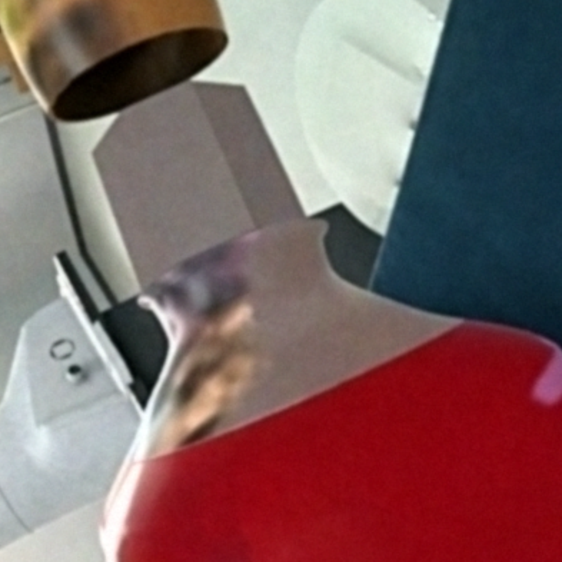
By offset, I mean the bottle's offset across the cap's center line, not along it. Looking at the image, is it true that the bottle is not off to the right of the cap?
No
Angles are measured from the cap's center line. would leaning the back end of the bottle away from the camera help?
yes
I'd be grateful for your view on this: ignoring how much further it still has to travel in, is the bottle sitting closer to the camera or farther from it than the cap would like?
farther
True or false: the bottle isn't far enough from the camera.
False
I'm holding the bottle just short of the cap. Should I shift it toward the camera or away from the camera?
I should shift it toward the camera.
